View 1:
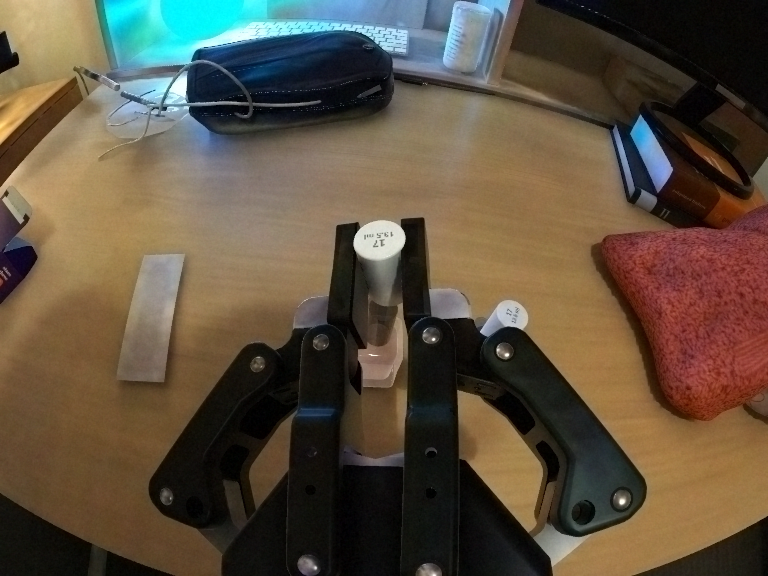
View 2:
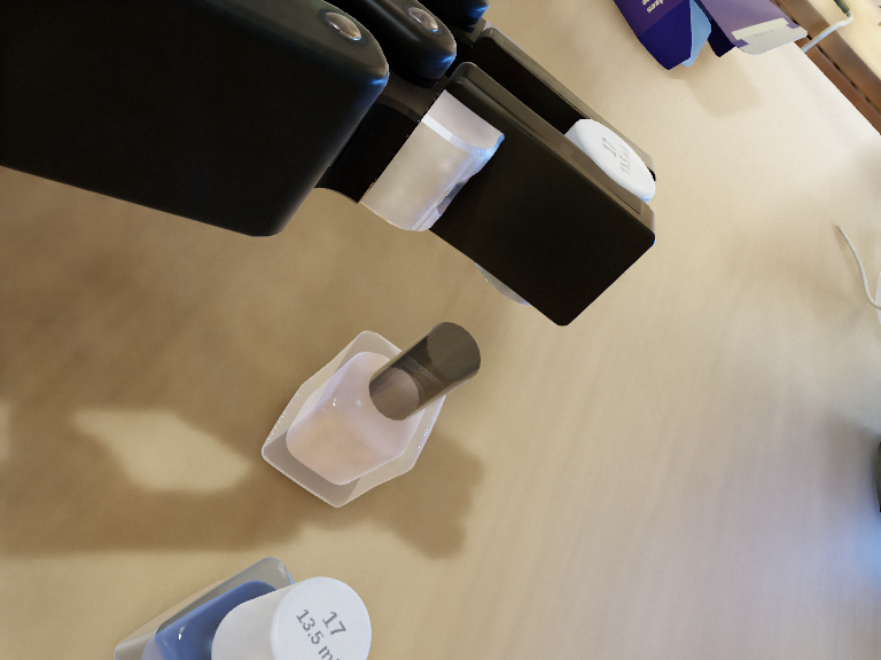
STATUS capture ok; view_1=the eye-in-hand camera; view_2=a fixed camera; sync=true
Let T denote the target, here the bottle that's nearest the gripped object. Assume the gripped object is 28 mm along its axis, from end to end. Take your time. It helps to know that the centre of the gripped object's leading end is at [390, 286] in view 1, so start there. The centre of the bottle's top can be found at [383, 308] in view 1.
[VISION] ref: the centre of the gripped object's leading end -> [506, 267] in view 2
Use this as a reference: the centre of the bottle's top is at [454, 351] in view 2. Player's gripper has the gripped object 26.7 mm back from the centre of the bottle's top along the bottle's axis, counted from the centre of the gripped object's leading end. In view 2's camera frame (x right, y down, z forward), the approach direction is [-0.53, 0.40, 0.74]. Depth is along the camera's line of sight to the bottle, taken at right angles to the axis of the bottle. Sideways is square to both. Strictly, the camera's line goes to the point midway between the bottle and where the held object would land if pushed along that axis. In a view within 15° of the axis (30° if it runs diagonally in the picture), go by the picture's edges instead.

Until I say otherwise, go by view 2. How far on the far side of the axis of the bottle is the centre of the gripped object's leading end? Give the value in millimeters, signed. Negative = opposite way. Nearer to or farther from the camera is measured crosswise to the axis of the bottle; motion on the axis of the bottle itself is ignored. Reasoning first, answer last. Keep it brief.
View 2: leading end at [506, 267], bottle at [454, 351]
View 1: leading end at [390, 286], bottle at [383, 308]
Let g be the gap along the axis, d the offset away from view 2's camera, and s the offset downward in view 2
s ≈ -6.9 mm
In view 2 it looks 16.0 mm out along the axis: 0.67 g + 0.74 d + 0.02 s = 16.0
In view 1 it looks 0.9 mm across the axis (right is positive): -0.98 d + 0.2 s = 0.9
Solving: g = 26.7 mm, d = -2.3 mm
Answer: -2.3
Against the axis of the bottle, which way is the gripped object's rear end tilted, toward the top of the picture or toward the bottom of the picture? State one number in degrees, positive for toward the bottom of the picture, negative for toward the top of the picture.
-7
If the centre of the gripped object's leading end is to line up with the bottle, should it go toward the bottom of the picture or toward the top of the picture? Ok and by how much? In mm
6.9 mm down
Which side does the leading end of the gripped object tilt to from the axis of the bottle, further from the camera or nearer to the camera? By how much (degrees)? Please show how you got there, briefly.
Leading end at [506, 267]
20 mm back along its center line: [585, 188]
If it were straight, that would be at [583, 207]
The difference has a component of 16.4 px further from the camera
At about 3.63 px/mm, that's 16.4 / 3.63 = 4.5 mm
Its rear end leans asin(4.5 / 20) = 13° that way, so its leading end points nearer to the camera
Answer: 13° nearer
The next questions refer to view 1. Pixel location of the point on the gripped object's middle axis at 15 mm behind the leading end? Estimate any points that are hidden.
[384, 262]
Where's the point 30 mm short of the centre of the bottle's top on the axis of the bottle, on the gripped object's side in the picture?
[392, 266]
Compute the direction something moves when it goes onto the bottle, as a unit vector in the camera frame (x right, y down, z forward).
[-0.11, 0.57, 0.81]
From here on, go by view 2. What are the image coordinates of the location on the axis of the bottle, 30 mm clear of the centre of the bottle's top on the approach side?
[548, 285]
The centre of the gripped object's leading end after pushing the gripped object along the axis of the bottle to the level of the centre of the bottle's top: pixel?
[427, 328]
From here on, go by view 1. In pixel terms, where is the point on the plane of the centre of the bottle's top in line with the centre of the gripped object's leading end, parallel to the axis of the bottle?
[382, 322]
